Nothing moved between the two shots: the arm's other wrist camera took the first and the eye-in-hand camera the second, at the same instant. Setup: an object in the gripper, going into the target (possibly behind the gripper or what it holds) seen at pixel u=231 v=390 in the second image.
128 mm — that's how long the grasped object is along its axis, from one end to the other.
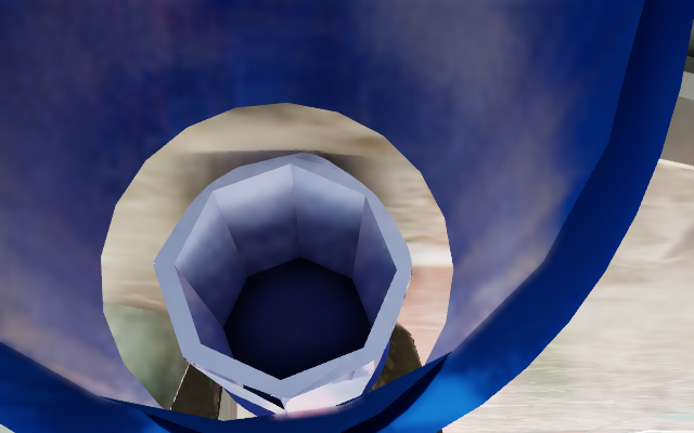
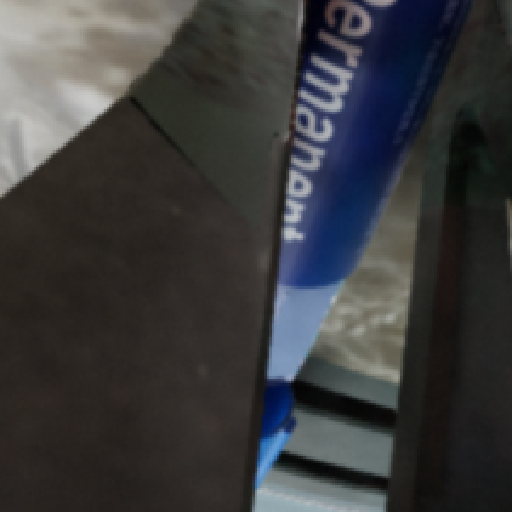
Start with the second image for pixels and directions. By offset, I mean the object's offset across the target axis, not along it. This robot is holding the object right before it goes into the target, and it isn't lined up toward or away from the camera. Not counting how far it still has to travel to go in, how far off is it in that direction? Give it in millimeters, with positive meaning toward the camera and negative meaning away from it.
-2.4 mm
